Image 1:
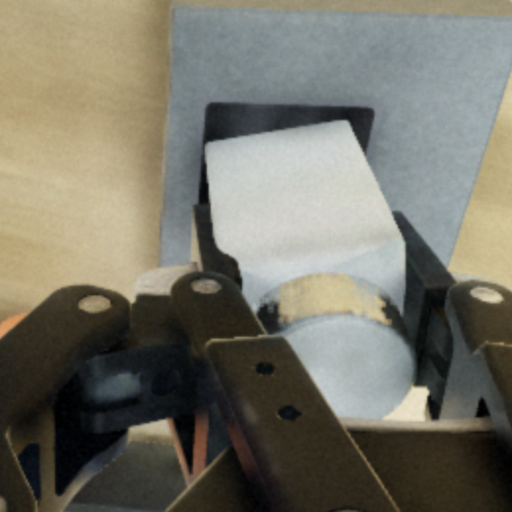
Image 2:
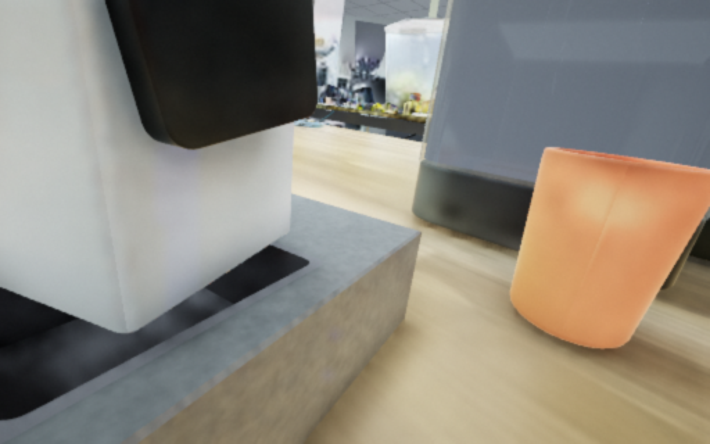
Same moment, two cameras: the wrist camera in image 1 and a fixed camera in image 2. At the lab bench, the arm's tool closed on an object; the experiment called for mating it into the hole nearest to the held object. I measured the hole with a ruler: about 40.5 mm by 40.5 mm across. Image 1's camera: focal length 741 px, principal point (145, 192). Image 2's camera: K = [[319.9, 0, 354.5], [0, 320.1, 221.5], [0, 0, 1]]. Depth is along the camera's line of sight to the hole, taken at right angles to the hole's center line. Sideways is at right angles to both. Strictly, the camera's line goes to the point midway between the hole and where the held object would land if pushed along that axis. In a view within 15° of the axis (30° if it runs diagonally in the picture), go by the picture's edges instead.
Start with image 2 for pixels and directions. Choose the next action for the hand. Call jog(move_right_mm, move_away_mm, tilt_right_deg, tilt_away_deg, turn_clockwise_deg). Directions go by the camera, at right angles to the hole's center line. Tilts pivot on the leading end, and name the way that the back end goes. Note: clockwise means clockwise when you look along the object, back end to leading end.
jog(-1.9, -1.4, 1, 1, 13)
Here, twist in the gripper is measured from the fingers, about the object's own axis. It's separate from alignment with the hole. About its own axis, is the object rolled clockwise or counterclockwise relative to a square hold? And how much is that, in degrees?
counterclockwise, 12°
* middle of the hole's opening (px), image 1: (280, 176)
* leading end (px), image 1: (282, 189)
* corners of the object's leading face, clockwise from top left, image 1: (203, 140), (348, 116), (355, 233), (223, 253)
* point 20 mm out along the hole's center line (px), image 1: (291, 223)
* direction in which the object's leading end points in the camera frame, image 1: [0.02, -0.54, 0.84]
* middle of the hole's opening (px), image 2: (136, 263)
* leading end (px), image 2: (148, 245)
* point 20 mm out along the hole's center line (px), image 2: (121, 135)
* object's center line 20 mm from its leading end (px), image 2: (132, 119)
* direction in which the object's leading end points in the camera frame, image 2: [-0.11, 0.93, 0.34]
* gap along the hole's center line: 2.2 mm
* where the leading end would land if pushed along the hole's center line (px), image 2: (149, 257)
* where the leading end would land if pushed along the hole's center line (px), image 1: (281, 184)
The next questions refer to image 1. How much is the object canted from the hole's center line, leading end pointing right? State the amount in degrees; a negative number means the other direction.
0
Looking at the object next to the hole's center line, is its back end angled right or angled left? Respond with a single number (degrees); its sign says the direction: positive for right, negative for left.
0
